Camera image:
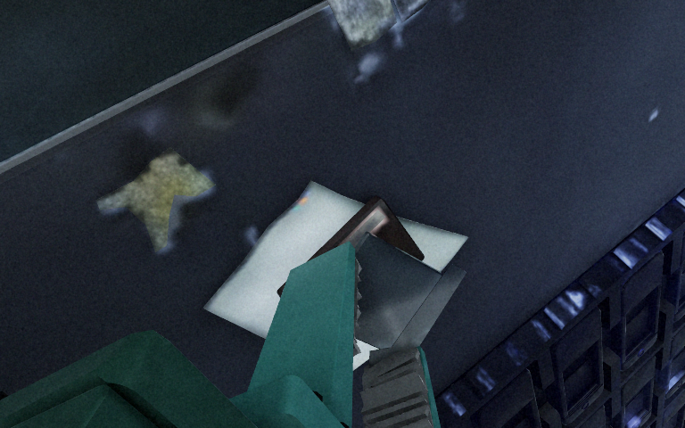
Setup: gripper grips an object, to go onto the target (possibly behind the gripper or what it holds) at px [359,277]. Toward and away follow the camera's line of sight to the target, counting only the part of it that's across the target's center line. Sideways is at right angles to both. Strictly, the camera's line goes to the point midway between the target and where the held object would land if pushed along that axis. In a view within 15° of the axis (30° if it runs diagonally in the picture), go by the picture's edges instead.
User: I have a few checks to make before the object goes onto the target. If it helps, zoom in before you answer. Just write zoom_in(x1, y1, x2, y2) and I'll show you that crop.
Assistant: zoom_in(230, 120, 510, 400)
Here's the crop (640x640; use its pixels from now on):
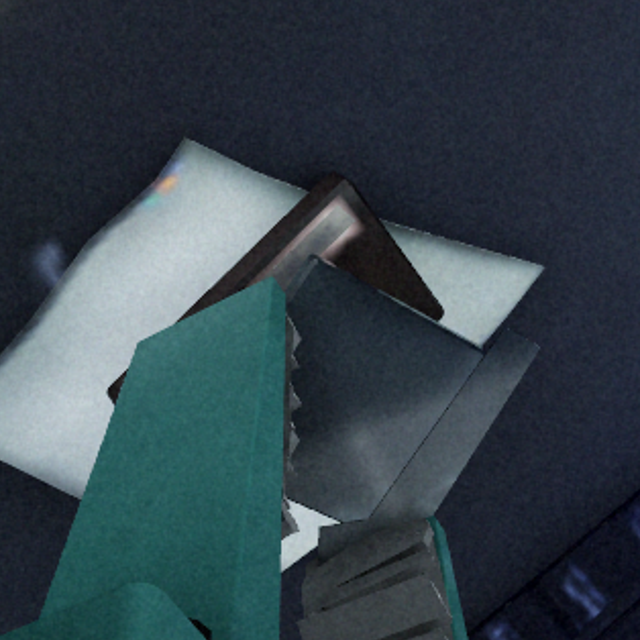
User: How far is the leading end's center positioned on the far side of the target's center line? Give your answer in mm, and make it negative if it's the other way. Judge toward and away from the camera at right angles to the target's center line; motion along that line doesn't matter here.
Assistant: -0.6
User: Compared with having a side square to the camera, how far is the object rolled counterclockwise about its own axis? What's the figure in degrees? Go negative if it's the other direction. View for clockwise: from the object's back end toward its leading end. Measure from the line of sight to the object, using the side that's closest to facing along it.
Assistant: +30
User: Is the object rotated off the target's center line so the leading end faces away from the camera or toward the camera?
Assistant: away
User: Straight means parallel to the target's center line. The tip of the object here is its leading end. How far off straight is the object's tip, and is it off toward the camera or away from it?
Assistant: 13°, away from the camera
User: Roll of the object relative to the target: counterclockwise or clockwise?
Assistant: counterclockwise
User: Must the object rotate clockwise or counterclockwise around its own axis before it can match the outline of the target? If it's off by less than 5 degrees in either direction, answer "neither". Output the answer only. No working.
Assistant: clockwise
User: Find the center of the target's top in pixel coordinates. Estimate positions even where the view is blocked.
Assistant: (296, 358)
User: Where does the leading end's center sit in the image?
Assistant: (334, 394)
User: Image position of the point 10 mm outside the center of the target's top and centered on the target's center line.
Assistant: (325, 387)
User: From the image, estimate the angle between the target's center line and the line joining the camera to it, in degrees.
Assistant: 42 degrees
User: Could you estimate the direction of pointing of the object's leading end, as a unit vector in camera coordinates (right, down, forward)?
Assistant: [-0.20, -0.32, 0.93]
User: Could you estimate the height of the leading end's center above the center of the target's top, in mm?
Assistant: 13.3 mm
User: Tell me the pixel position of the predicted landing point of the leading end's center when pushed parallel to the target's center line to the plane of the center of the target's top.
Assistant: (295, 356)
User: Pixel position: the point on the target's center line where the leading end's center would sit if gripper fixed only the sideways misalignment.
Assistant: (336, 397)
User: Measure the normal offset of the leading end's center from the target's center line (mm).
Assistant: 0.6 mm
